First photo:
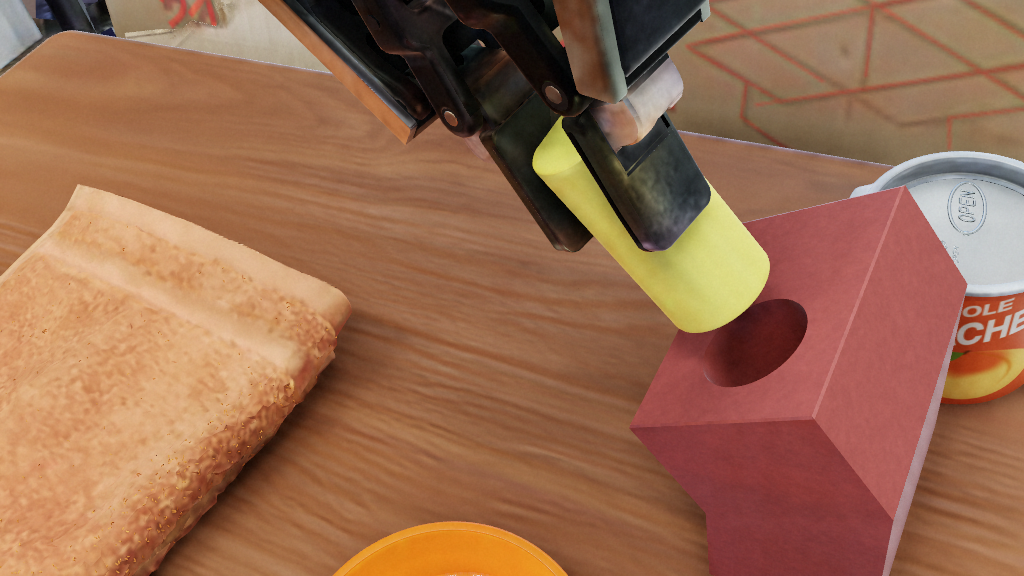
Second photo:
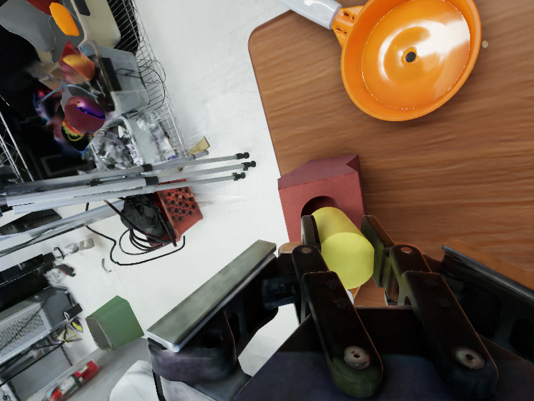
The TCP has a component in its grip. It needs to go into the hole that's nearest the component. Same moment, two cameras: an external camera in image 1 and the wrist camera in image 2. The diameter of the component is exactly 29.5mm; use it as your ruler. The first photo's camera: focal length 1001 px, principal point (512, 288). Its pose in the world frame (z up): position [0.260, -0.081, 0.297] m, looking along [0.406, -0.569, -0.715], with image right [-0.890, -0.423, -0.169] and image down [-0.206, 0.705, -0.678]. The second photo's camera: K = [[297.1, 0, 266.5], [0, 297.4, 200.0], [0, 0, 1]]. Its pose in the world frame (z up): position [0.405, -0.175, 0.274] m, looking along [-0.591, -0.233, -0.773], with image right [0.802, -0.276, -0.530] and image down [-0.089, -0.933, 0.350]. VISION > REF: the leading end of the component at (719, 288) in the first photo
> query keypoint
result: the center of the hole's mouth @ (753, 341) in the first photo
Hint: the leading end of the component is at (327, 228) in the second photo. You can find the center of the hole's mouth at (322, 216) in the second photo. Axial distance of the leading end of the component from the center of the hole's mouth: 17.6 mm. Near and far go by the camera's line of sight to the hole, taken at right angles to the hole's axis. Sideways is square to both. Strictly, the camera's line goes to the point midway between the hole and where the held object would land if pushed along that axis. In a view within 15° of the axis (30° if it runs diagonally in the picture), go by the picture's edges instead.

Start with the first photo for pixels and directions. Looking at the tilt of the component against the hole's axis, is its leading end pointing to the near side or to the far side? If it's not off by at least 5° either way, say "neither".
neither
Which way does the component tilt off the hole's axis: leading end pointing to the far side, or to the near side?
Far side
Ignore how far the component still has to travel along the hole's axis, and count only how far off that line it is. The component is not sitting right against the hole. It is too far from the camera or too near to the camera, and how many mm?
Too far from the camera, by 3 mm.
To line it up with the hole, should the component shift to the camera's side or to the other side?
the camera's side
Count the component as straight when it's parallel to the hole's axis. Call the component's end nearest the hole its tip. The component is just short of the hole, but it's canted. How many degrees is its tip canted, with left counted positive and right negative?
-2°
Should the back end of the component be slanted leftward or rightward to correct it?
It should be slanted rightward.
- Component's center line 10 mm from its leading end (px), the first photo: (698, 263)
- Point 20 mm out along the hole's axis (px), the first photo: (713, 290)
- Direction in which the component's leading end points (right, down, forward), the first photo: [0.64, 0.63, 0.44]
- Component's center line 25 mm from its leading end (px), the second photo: (334, 239)
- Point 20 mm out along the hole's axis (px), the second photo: (326, 225)
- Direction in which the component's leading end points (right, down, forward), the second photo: [0.05, -0.18, 0.98]
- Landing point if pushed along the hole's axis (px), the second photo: (323, 219)
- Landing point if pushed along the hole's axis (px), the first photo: (754, 333)
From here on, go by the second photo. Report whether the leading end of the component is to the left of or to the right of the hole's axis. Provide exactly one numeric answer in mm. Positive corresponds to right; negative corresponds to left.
0
